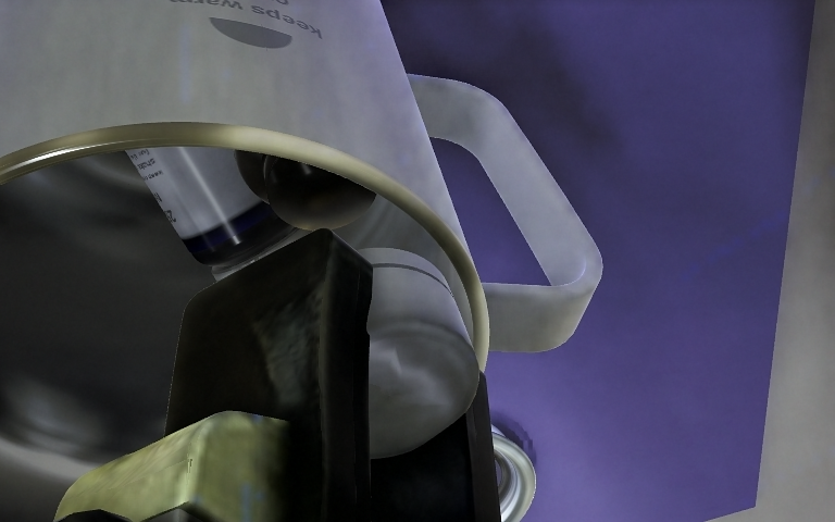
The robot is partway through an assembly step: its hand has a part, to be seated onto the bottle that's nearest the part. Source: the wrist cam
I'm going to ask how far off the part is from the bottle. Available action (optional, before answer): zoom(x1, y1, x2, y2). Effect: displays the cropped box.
zoom(90, 20, 530, 460)
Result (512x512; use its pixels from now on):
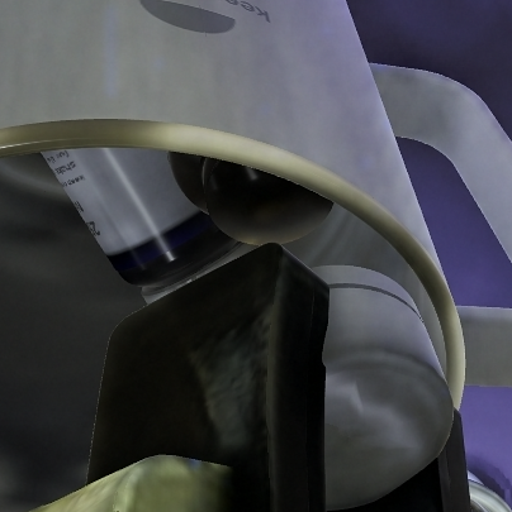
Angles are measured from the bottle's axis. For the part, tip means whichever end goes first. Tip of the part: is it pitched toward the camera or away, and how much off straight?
Away, 3°
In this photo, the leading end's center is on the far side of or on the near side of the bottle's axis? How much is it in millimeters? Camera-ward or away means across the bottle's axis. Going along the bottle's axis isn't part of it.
2 mm to the near side
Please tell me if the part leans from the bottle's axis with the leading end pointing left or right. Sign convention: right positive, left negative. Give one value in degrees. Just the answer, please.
-3
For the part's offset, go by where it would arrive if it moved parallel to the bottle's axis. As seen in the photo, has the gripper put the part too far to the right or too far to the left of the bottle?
It has put it too far to the right.
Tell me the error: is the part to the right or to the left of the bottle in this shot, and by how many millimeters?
To the right, 2 millimeters
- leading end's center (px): (320, 345)
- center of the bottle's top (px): (271, 195)
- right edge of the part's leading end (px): (419, 320)
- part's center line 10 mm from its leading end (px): (341, 413)
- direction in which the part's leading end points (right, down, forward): [-0.25, -0.61, 0.75]
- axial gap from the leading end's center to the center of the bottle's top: 28 mm
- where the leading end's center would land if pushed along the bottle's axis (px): (284, 181)
